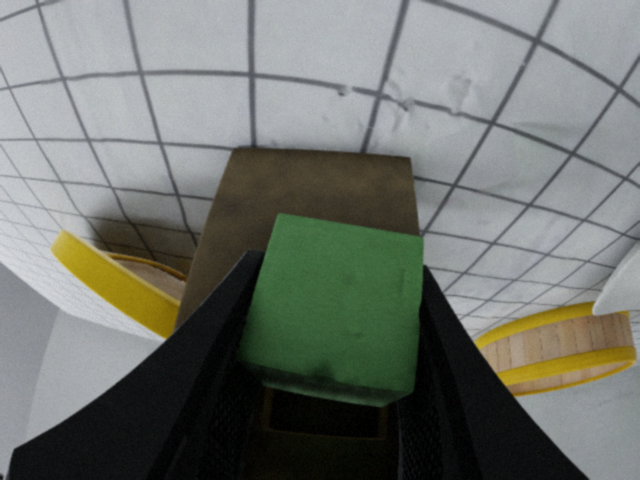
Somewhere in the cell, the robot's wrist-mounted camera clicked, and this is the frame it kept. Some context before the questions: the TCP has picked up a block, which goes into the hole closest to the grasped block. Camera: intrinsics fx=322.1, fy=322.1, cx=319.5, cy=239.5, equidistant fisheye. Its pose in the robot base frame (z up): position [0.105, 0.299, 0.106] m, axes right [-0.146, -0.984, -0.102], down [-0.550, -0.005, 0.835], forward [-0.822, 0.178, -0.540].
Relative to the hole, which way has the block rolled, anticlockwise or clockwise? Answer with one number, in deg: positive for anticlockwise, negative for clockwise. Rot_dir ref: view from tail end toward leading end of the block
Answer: -6

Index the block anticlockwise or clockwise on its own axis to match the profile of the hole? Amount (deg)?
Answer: Anticlockwise, 6°

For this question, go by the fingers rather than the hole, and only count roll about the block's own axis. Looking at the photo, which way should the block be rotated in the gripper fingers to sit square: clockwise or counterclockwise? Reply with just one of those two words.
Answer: counterclockwise

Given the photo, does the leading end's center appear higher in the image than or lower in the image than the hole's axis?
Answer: Higher

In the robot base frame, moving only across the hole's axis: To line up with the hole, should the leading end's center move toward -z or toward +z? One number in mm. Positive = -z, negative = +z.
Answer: -10

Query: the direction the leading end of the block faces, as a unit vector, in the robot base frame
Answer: [-0.99, 0.15, 0.02]

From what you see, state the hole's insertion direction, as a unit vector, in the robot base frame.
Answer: [-0.99, 0.14, 0.00]

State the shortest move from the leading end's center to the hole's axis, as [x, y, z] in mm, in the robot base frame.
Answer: [0.1, 0.5, 10.4]

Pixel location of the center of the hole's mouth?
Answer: (328, 374)

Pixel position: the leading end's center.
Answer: (333, 339)

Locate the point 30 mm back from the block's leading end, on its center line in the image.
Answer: (339, 298)

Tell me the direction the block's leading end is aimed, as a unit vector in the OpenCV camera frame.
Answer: [0.00, 0.56, 0.83]

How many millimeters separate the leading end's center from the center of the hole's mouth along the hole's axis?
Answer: Can't tell exactly from nearly end-on: about 0 to 10 mm. A side view would help.

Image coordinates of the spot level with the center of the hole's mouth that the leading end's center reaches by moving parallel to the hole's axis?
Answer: (333, 340)

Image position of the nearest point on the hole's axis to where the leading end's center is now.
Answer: (328, 374)

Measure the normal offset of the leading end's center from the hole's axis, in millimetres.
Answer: 10 mm
